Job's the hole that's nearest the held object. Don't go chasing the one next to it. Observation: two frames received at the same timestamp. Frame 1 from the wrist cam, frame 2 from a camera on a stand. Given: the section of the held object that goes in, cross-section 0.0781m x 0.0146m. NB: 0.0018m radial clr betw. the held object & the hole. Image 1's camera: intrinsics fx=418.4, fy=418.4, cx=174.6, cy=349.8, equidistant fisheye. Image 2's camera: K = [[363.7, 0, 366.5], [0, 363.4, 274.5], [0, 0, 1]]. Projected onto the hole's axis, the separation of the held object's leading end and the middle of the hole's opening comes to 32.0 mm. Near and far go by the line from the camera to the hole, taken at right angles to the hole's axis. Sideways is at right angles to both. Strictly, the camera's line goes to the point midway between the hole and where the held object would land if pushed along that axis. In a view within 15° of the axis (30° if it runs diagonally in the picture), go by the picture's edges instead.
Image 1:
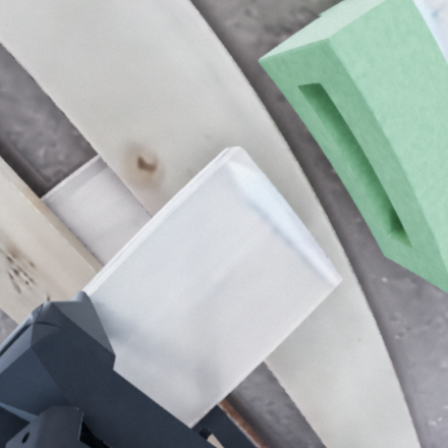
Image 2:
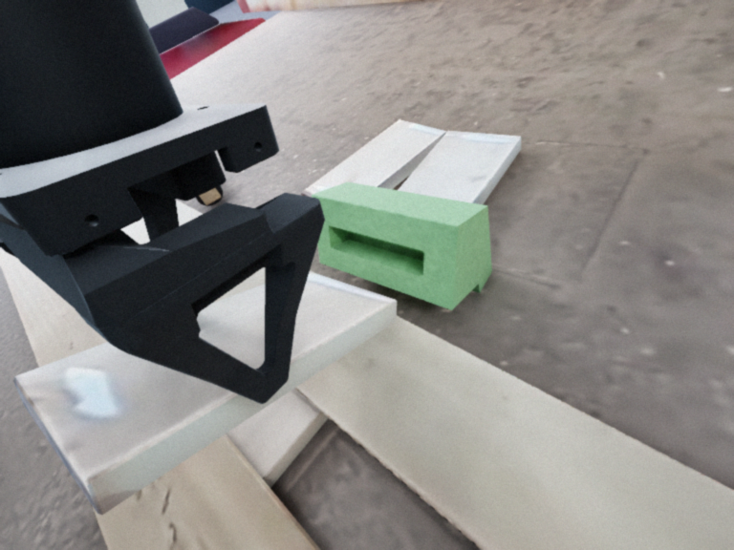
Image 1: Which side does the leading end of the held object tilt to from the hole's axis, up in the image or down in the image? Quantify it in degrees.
Up, 4°

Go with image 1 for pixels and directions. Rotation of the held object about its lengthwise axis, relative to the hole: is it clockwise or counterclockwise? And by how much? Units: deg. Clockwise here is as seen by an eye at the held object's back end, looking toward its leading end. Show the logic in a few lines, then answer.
Across its leading end, its midline runs from (236, 145) to (335, 275)
Matched to the hole, that would run from (237, 144) to (334, 275)
So it's rolled about 2° counterclockwise
Answer: Counterclockwise, 2°

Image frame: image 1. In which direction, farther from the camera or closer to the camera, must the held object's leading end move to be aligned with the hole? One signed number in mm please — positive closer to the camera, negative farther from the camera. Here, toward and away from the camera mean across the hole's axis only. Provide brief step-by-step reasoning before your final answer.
Image 1: leading end at (292, 214), hole at (362, 169)
Image 2: leading end at (347, 293), hole at (372, 249)
Let g be the gap along the axis, d the offset away from image 1's camera, and s the offset downward in image 1
s ≈ -4.6 mm
In image 1 it looks 36.2 mm out along the axis: 0.92 g + 0.4 d + 0.01 s = 36.2
In image 2 it looks 16.3 mm across the axis (down is positive): 0.99 d + 0.17 s = 16.3
Solving: g = 31.9 mm, d = 17.3 mm
Answer: +17.3

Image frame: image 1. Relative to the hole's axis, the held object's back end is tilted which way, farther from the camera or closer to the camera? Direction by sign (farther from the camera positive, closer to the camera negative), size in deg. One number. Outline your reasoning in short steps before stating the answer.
If it were straight, the held object would be seen about 78° from end-on
It's seen about 72° from end-on
Its back end leans 78 - 72 = 6° closer to the camera, so its leading end points farther from the camera
Answer: -6
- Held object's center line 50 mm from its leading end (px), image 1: (211, 295)
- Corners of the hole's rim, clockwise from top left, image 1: (296, 85), (320, 82), (413, 249), (389, 237)
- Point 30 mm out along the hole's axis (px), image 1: (310, 214)
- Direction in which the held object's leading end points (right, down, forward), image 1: [0.70, -0.71, -0.11]
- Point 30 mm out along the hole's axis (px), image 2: (343, 266)
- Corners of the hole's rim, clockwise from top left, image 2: (328, 225), (424, 251), (423, 277), (330, 247)
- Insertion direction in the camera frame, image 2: [0.63, -0.40, 0.67]
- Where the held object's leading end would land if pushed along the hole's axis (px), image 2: (377, 273)
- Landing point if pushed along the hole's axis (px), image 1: (343, 170)

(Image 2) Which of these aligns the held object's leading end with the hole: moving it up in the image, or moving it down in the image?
Up

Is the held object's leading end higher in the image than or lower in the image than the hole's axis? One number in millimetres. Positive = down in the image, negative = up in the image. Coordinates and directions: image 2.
+15.9
